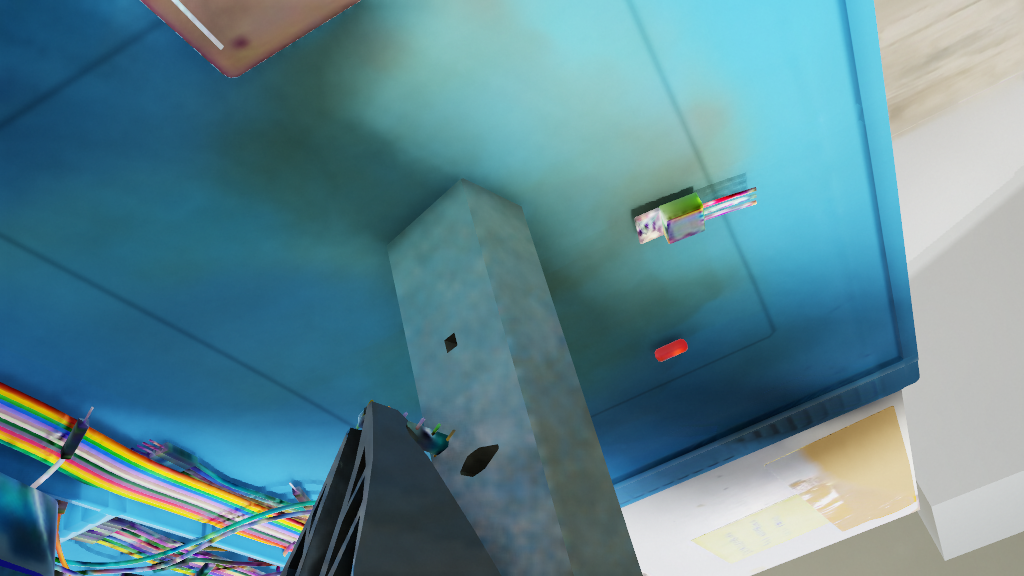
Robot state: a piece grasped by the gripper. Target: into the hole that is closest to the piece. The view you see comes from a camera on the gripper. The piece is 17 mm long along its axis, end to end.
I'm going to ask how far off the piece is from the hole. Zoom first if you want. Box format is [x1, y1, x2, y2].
[330, 360, 540, 570]
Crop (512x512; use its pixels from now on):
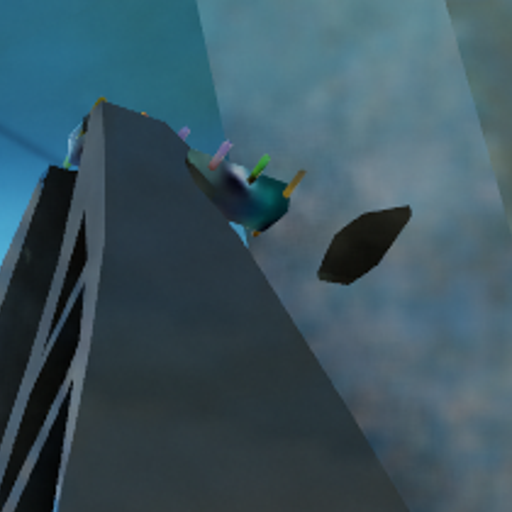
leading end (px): (289, 207)
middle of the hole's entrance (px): (363, 244)
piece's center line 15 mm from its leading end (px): (103, 139)
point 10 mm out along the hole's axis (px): (261, 224)
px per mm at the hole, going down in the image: 14.1
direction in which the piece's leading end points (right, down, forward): [0.80, 0.39, 0.46]
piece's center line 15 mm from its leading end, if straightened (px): (122, 174)
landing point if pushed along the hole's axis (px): (362, 222)
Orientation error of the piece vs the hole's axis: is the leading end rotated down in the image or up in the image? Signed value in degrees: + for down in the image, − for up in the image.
8
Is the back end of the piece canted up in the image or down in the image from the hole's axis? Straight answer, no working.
up
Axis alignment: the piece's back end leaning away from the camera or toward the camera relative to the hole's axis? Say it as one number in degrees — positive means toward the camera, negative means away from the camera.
-14
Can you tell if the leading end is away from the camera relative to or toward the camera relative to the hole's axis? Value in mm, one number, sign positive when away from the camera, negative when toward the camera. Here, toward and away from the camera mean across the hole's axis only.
0.6
